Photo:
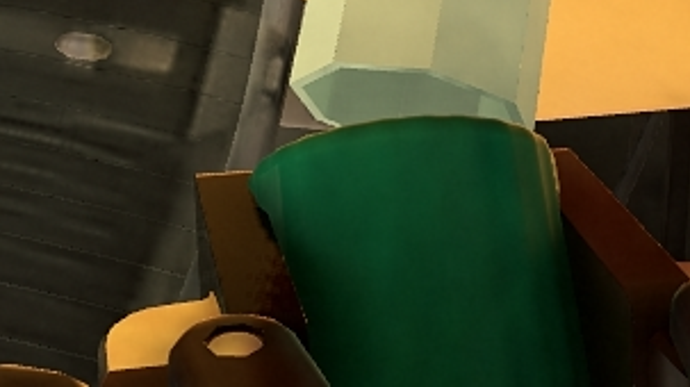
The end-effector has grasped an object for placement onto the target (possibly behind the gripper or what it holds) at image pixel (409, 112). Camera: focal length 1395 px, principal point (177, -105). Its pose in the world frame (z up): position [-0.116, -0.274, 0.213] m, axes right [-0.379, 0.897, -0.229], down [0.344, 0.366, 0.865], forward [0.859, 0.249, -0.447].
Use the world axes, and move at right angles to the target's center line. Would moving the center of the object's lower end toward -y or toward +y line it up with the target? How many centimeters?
+y, 0.2 cm
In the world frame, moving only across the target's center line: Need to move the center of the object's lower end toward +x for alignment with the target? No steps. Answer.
yes
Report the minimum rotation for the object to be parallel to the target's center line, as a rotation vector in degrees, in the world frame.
[15, 7, 0]
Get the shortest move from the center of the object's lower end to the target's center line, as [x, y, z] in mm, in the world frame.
[2.8, 2.0, 0.0]
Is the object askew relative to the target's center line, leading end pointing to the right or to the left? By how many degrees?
left, 17°
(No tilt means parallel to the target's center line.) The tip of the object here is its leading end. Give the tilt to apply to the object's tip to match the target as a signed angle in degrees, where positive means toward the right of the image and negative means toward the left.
+17°
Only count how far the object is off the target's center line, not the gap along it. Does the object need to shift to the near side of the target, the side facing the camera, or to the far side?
far
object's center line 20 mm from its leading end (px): (421, 340)
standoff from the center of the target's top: 0.7 cm
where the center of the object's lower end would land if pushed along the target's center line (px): (406, 101)
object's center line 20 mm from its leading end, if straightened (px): (367, 336)
